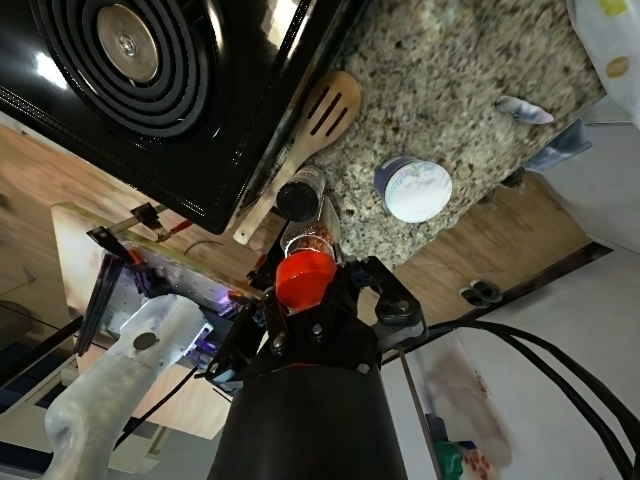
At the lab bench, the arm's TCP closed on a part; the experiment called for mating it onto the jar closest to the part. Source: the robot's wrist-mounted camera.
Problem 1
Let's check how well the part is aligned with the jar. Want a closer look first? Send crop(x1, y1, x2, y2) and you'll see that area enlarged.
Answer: crop(250, 210, 360, 320)
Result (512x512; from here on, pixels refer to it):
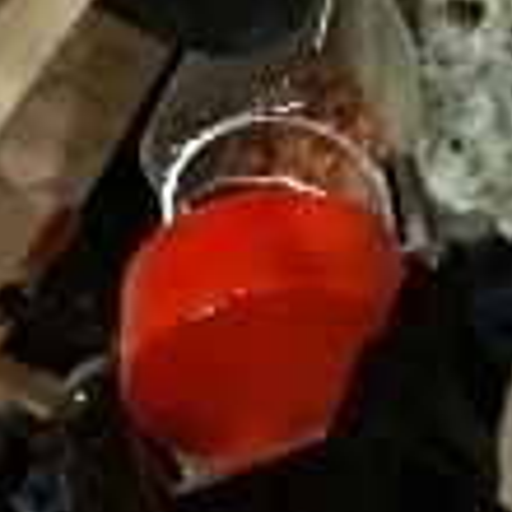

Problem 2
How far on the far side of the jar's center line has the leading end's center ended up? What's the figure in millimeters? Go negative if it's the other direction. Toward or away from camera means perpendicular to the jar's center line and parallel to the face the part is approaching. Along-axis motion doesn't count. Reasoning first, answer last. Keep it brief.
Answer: Leading end at (268, 291), jar at (264, 274)
Gap along the axis ≈ 11.5 mm
Pushed straight on, it lands at (275, 256)
Its miss has a component of 19.5 px nearer to the camera
Scale that way ≈ 3.76 px/mm
Offset = 19.5 / 3.76 = 5.2 mm
Answer: -5.2

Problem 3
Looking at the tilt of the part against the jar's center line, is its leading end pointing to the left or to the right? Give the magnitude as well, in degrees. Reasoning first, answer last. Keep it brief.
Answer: Leading end at (268, 291)
20 mm back along its center line: (278, 376)
If it were straight, that would be at (253, 362)
The difference has a component of 27.8 px to the right
At about 5.53 px/mm, that's 27.8 / 5.53 = 5.0 mm
Its tail end leans asin(5.0 / 20) = 14° that way, so its leading end points to the left
Answer: 14° left

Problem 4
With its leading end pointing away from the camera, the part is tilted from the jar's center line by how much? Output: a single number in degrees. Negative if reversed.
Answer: -9

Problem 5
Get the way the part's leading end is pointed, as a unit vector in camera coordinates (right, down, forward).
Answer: [-0.14, -0.65, 0.75]

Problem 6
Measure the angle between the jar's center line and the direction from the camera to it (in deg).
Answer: 39

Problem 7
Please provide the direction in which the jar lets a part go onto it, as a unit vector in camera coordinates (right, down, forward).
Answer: [0.08, -0.49, 0.87]

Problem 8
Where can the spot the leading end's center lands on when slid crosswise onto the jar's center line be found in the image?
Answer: (256, 309)

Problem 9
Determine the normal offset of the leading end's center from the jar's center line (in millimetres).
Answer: 5.4
